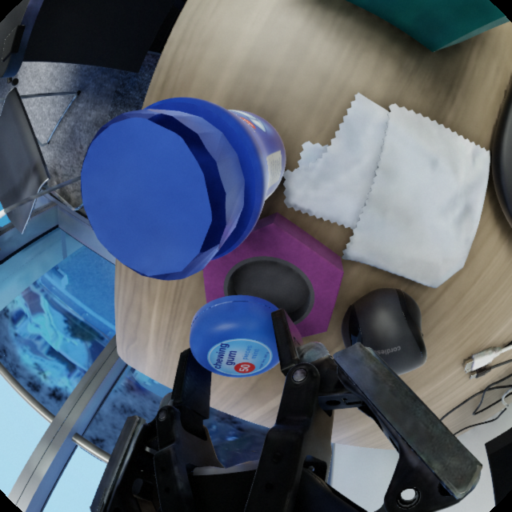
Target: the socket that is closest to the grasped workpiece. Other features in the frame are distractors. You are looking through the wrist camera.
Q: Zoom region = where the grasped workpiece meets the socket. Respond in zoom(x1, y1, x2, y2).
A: zoom(160, 240, 370, 450)
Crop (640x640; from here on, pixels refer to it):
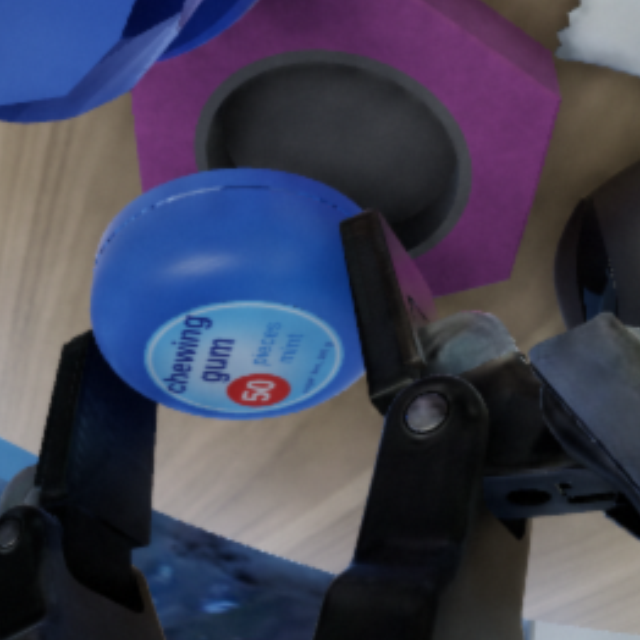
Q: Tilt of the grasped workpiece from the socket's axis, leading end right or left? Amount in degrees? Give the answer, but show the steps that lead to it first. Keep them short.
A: Leading end at [241, 274]
20 mm back along its center line: [244, 358]
If it were straight, that would be at [211, 356]
The difference has a component of 32.0 px right
At about 5.91 px/mm, that's 32.0 / 5.91 = 5.4 mm
Its rear end leans asin(5.4 / 20) = 16° that way, so its leading end points left
=> left, 16°
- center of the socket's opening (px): [329, 173]
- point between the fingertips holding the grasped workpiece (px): [239, 296]
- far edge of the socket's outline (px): [301, 258]
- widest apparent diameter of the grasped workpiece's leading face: 285 px
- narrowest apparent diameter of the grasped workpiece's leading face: 195 px
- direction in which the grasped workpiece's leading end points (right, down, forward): [-0.08, -0.49, 0.87]
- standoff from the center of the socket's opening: 34.5 mm
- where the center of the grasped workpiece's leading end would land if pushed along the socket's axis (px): [280, 164]
